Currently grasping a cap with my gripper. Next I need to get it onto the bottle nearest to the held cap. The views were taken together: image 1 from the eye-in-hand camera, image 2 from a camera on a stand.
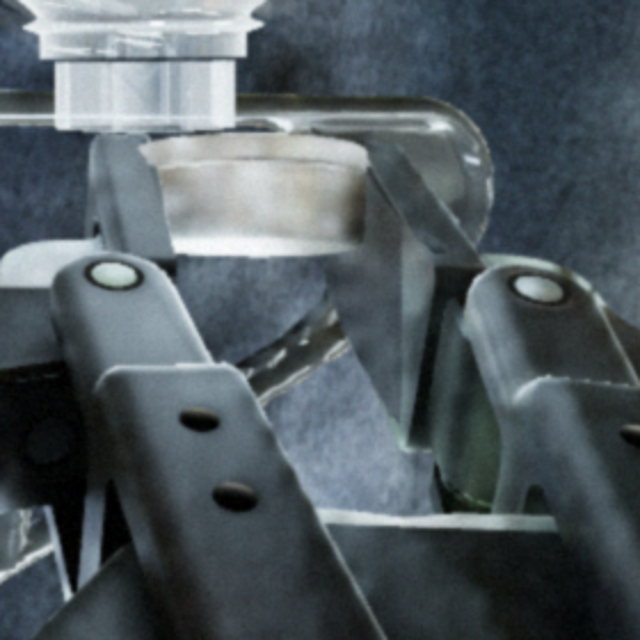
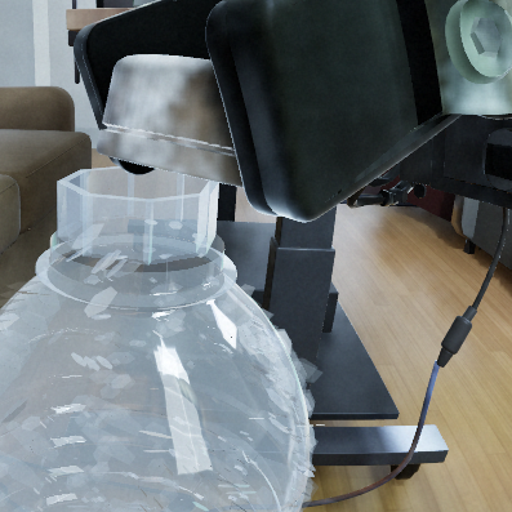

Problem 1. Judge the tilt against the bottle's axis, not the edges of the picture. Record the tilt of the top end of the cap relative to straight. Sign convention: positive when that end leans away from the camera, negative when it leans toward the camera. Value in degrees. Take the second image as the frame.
9°
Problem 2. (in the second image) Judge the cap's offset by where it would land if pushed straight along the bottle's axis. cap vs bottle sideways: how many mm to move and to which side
9.1 mm, left
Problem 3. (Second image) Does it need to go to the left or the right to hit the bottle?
left
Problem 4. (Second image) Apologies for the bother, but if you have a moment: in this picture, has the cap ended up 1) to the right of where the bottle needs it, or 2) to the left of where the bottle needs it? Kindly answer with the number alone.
1
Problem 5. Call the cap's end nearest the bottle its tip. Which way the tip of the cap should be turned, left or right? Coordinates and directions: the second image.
It should be turned to the right.
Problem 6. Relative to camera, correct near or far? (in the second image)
Far
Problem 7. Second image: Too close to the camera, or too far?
Too close.
